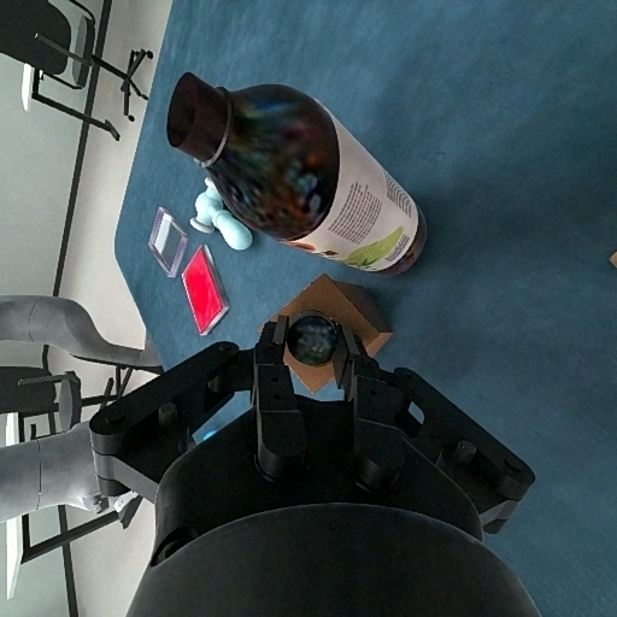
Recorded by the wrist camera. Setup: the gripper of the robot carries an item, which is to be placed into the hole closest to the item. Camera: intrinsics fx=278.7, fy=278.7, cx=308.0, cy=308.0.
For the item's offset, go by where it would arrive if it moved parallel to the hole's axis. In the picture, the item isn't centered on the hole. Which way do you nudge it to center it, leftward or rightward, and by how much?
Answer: Rightward, 4 mm
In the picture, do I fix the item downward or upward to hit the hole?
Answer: Fix it downward in the picture.
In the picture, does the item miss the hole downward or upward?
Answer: It misses upward in the picture.
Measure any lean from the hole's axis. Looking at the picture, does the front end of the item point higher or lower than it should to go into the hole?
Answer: higher
